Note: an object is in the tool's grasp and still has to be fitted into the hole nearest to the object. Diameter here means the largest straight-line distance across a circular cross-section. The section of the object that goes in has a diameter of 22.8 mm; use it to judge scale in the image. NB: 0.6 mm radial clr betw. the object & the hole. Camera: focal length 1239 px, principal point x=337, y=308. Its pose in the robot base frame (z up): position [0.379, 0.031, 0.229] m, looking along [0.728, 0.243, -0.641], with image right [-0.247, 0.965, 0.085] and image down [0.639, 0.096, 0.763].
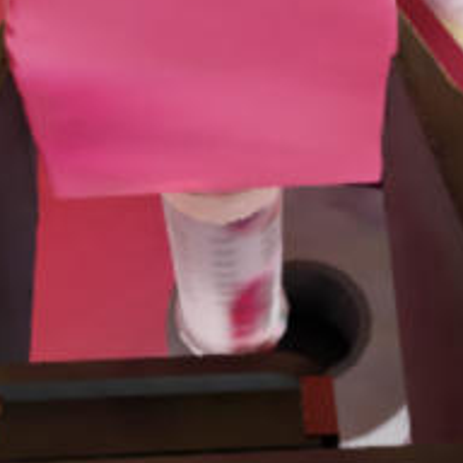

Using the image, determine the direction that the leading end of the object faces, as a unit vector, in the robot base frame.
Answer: [0.94, 0.22, -0.26]
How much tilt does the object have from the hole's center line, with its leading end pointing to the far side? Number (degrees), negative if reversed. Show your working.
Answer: Leading end at x=232, y=315
50 mm back along its center line: x=221, y=194
If it were straight, that would be at x=223, y=192
The difference has a component of 1.3 px to the near side
At about 4.99 px/mm, that's 1.3 / 4.99 = 0.3 mm
Its back end leans asin(0.3 / 50) = 0° that way
So: 0
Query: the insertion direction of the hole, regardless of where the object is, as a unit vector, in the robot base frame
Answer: [0.94, 0.22, -0.25]
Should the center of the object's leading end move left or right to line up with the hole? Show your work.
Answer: Leading end at x=232, y=315, hole at x=302, y=321
Gap along the axis ≈ 1.2 mm
Pushed straight in, it lands at x=232, y=318
Its miss has a component of 69.9 px left
Scale that way ≈ 4.76 px/mm
Offset = 69.9 / 4.76 = 14.7 mm
So: right
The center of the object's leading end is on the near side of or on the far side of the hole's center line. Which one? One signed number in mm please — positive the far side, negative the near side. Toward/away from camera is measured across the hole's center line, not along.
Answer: 0.9
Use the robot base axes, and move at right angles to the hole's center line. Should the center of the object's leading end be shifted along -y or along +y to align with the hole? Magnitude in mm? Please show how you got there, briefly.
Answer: Move right ≈ 14.7 mm, along [-0.21, 0.98, 0.04]
Move to the far side ≈ -0.9 mm, along [-0.26, -0.02, -0.97]
y: 14.7 × 0.98 + -0.9 × -0.02 = 14.4 mm
So: +y, 14.4 mm
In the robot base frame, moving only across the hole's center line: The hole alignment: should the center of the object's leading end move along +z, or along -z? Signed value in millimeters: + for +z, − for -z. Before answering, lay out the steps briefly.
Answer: Move right ≈ 14.7 mm, along [-0.21, 0.98, 0.04]
Move to the far side ≈ -0.9 mm, along [-0.26, -0.02, -0.97]
z: 14.7 × 0.04 + -0.9 × -0.97 = 1.5 mm
So: 1.5
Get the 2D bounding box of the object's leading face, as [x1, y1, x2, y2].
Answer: [176, 266, 288, 367]
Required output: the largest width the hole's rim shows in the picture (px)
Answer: 116 px
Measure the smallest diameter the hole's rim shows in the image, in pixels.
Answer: 103 px
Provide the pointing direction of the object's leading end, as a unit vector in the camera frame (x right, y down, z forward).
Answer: [-0.04, 0.43, 0.90]
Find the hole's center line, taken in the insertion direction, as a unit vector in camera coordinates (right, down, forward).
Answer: [-0.05, 0.43, 0.90]
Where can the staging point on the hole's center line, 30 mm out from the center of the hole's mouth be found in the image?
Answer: x=305, y=254
